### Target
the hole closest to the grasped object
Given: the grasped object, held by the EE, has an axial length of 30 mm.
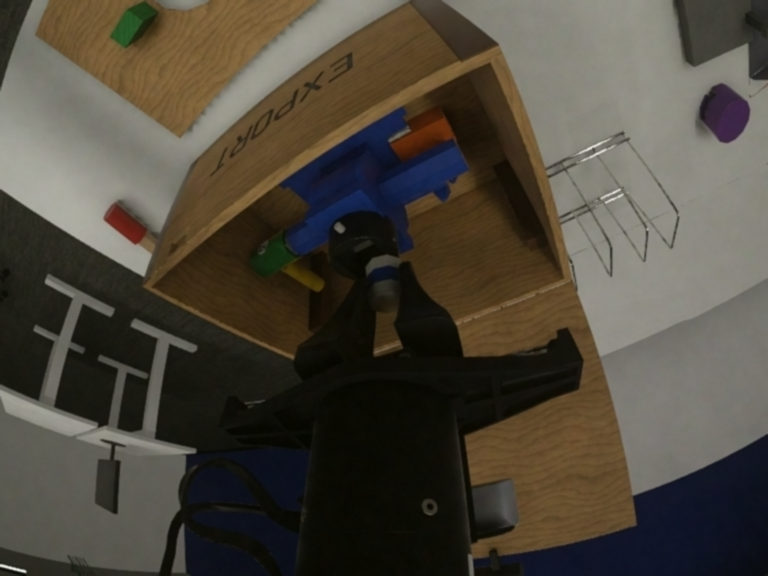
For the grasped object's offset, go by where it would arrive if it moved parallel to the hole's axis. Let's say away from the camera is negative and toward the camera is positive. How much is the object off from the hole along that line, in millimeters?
+1.8 mm
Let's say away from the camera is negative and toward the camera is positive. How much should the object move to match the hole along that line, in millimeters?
-1.8 mm
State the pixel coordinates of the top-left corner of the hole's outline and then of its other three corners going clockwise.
(331, 257), (369, 239), (395, 263), (359, 279)
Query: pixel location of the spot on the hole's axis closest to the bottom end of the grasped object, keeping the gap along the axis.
(364, 267)
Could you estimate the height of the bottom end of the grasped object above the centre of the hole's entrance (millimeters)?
5.7 mm
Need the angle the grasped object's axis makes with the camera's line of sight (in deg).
52°
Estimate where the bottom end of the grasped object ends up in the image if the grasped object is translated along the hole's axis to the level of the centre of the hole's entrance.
(383, 257)
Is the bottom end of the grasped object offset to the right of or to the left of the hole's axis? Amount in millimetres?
right, 12.6 mm
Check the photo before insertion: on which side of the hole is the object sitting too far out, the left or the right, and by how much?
The right, 12.6 mm
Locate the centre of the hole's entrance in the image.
(364, 260)
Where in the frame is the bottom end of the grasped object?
(384, 264)
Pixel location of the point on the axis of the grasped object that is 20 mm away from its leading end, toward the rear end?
(387, 290)
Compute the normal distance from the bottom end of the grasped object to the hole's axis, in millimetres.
12.7 mm
